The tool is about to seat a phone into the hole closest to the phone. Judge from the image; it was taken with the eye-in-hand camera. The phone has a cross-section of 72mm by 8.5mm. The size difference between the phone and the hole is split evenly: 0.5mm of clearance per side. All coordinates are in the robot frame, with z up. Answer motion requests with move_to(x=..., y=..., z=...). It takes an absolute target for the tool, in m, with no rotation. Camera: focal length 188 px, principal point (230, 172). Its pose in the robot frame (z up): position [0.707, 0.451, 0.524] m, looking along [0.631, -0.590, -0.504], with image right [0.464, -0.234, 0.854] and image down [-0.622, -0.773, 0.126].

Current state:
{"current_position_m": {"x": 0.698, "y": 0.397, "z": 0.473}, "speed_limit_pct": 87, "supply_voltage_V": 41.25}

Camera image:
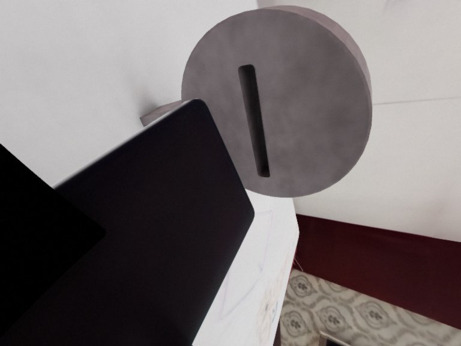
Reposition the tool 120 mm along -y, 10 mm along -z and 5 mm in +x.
move_to(x=0.703, y=0.277, z=0.463)
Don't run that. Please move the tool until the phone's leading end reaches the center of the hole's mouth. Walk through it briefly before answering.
Now at {"x": 0.698, "y": 0.397, "z": 0.473}
Move by {"x": 0.033, "y": 0.001, "z": 0.002}
x: 0.698 + 0.033 = 0.731
y: 0.397 + 0.001 = 0.398
z: 0.473 + 0.002 = 0.475
Answer: move_to(x=0.731, y=0.398, z=0.475)
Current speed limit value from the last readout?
87%
